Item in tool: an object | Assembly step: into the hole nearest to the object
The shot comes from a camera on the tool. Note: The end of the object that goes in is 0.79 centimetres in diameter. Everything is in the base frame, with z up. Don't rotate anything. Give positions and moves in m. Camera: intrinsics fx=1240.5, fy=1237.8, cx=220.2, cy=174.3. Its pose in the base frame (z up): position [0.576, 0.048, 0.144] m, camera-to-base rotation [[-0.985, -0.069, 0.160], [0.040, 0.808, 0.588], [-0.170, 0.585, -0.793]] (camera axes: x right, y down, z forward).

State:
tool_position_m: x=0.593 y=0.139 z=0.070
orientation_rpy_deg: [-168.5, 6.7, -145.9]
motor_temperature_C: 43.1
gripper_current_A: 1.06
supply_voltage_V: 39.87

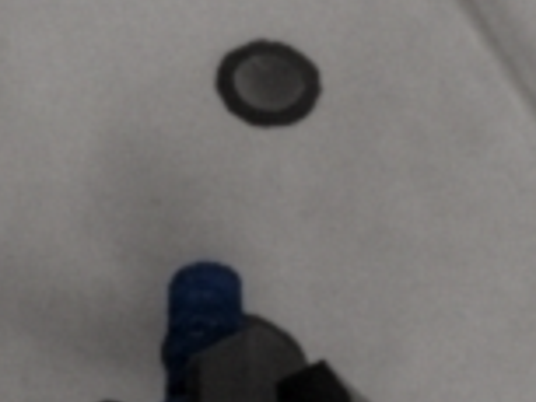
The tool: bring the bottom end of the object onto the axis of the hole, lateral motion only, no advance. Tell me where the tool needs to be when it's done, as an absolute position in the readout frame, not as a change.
x=0.590 y=0.132 z=0.070
